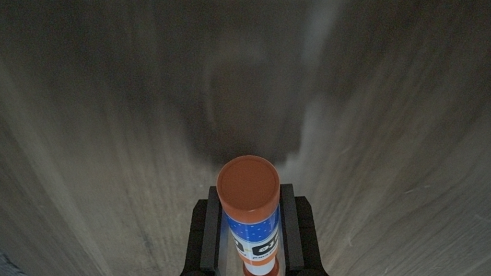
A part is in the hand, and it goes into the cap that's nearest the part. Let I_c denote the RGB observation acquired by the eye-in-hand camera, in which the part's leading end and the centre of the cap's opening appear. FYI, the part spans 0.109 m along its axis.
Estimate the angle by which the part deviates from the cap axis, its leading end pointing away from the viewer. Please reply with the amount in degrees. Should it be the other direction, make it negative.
10
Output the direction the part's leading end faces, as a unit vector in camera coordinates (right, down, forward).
[0.08, 0.59, 0.80]
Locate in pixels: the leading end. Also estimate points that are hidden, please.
(259, 259)
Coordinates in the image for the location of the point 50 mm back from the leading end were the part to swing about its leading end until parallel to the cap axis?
(255, 218)
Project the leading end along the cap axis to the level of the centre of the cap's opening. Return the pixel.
(260, 263)
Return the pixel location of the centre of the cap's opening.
(260, 265)
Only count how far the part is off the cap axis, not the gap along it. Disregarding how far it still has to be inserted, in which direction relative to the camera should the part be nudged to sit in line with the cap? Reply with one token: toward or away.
toward
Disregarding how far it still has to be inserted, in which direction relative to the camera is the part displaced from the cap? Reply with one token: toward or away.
away
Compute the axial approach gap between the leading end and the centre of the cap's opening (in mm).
7 mm
